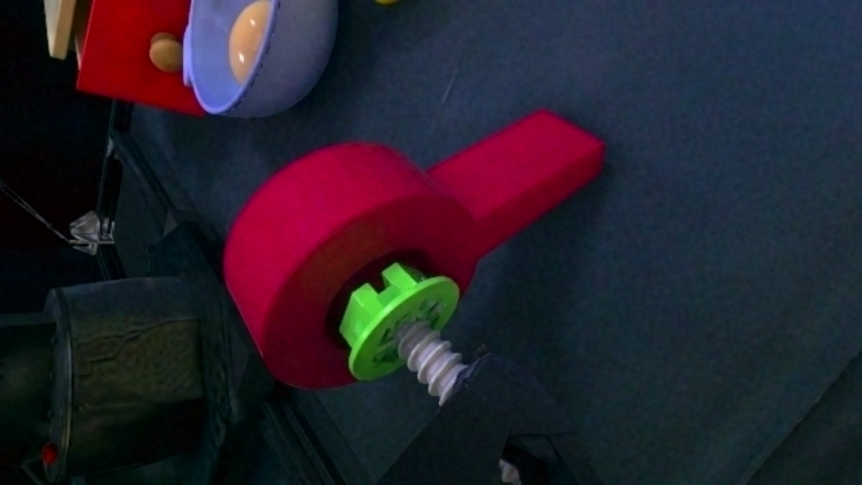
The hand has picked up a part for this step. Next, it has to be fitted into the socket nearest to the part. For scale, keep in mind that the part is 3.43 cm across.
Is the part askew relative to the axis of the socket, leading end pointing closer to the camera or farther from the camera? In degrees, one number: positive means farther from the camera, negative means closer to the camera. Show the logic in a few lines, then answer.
If it were straight, the part would be seen about 56° from end-on
It's seen about 63° from end-on
Its tail end leans 63 - 56 = 7° farther from the camera, so its leading end points closer to the camera
Answer: -7

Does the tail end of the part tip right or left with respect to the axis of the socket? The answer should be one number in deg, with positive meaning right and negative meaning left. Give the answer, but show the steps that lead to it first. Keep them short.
Leading end at (380, 298)
20 mm back along its center line: (427, 353)
If it were straight, that would be at (422, 352)
The difference has a component of 3.7 px right
At about 4.14 px/mm, that's 3.7 / 4.14 = 0.9 mm
Its tail end leans asin(0.9 / 20) = 3° that way, so its leading end points left
Answer: 3

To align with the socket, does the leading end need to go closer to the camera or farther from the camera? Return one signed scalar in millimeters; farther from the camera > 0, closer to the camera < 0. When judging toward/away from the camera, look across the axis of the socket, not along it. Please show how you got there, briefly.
Leading end at (380, 298), socket at (385, 301)
Gap along the axis ≈ 3.2 mm
Pushed straight in, it lands at (374, 291)
Its miss has a component of 15.5 px closer to the camera
Scale that way ≈ 2.05 px/mm
Offset = 15.5 / 2.05 = 7.6 mm
Answer: 7.6

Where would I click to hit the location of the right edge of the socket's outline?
(436, 261)

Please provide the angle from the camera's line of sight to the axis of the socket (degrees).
56 deg

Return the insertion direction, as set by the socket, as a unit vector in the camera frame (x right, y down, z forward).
[-0.57, -0.58, 0.58]

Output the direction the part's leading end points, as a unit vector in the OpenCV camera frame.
[-0.64, -0.62, 0.46]
